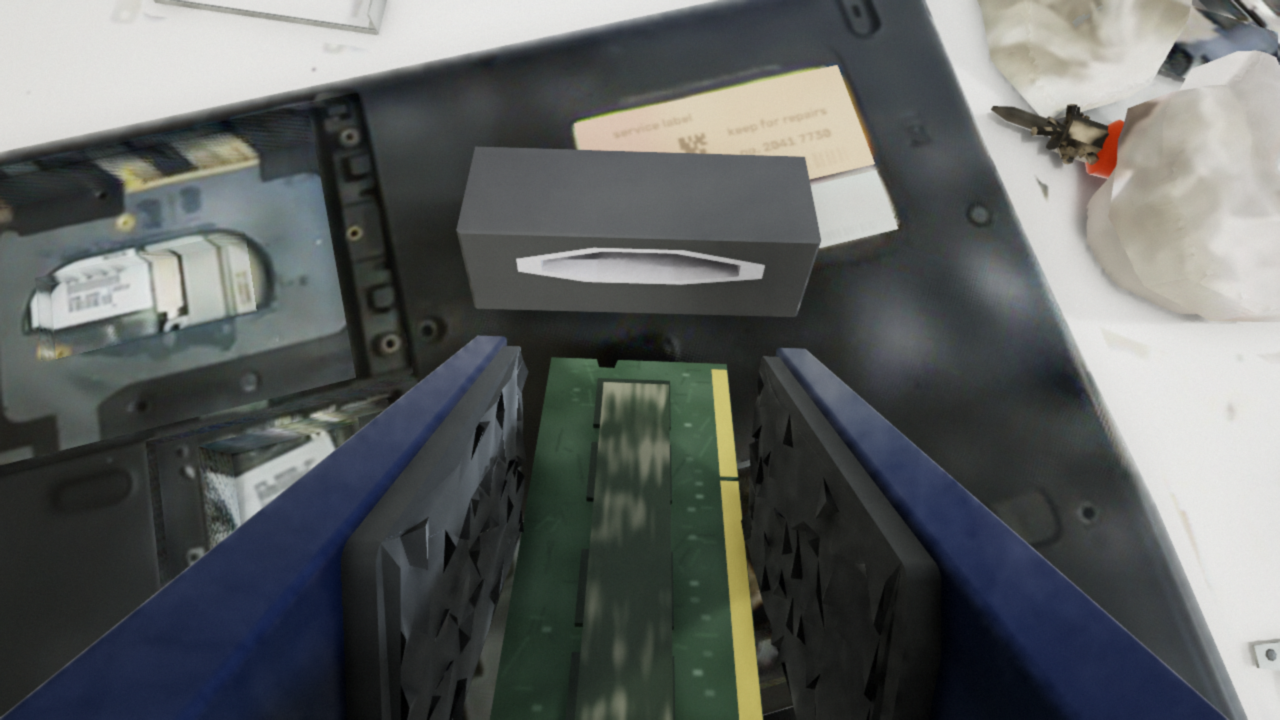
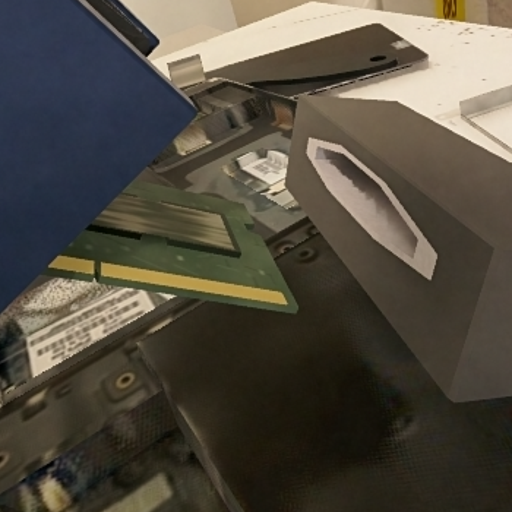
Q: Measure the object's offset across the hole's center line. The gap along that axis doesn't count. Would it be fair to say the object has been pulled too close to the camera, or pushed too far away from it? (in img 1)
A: pushed
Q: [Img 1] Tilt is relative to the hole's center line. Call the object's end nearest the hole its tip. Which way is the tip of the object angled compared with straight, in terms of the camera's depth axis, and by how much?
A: Away from the camera, 12°
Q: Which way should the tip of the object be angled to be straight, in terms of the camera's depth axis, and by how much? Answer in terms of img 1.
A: Toward the camera, 12°
